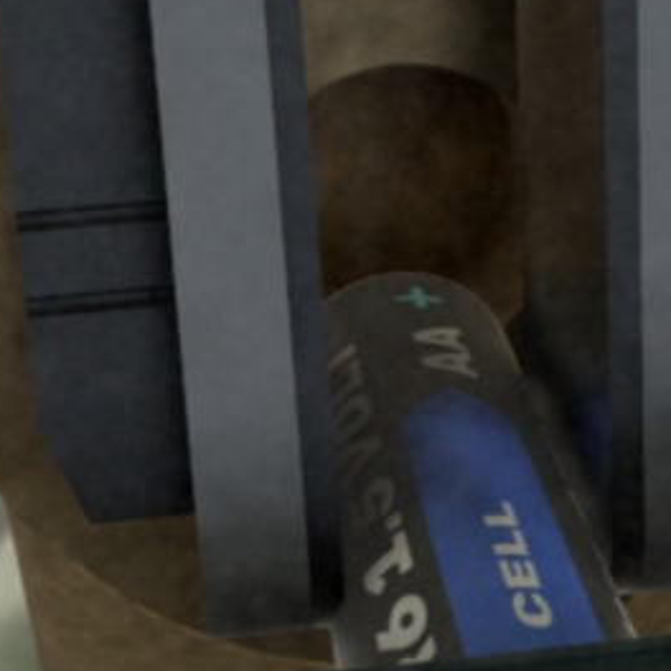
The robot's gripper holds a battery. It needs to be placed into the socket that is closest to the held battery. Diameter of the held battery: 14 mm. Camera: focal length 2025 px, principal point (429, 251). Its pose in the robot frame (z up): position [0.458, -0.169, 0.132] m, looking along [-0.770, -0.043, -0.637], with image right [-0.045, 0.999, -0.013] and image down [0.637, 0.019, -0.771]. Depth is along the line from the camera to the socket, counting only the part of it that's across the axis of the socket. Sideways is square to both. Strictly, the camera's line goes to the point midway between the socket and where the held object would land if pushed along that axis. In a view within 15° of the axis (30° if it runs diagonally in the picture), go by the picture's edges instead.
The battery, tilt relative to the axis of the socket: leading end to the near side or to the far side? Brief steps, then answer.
If it were straight, the battery would be seen about 19° from end-on
It's seen about 26° from end-on
Its back end leans 26 - 19 = 7° to the far side, so its leading end points to the near side
Final answer: near side
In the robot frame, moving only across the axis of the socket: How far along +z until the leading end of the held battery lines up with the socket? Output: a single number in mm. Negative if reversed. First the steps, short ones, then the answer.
Move right ≈ 4.1 mm, along [-0.30, 0.91, 0.27]
Move to the far side ≈ -7.1 mm, along [0.33, 0.37, -0.87]
z: 4.1 × 0.27 + -7.1 × -0.87 = 7.3 mm
Final answer: 7.3
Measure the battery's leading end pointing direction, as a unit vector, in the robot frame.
[-0.94, -0.19, -0.29]
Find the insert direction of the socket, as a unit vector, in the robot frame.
[-0.90, -0.18, -0.41]
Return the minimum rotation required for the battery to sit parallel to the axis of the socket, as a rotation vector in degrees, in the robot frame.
[2, -7, 0]
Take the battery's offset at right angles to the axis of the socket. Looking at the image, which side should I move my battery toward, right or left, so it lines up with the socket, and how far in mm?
Right, 4.1 mm
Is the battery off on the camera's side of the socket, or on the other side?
the other side
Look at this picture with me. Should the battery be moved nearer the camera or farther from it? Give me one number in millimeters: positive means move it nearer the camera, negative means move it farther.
+7.1 mm
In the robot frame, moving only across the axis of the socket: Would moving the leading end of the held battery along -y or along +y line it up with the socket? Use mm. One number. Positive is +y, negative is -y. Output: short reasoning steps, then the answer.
Move right ≈ 4.1 mm, along [-0.30, 0.91, 0.27]
Move to the far side ≈ -7.1 mm, along [0.33, 0.37, -0.87]
y: 4.1 × 0.91 + -7.1 × 0.37 = 1.1 mm
Final answer: 1.1
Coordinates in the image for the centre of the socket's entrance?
(404, 217)
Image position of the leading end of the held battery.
(396, 366)
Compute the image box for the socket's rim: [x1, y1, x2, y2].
[248, 63, 558, 365]
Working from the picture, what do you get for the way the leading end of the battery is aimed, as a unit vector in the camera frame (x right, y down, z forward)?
[-0.14, -0.37, 0.92]
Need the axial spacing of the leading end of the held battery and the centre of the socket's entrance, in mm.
5.5 mm
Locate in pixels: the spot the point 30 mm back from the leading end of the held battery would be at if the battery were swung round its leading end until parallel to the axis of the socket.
(468, 562)
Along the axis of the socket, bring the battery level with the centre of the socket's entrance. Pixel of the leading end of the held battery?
(386, 340)
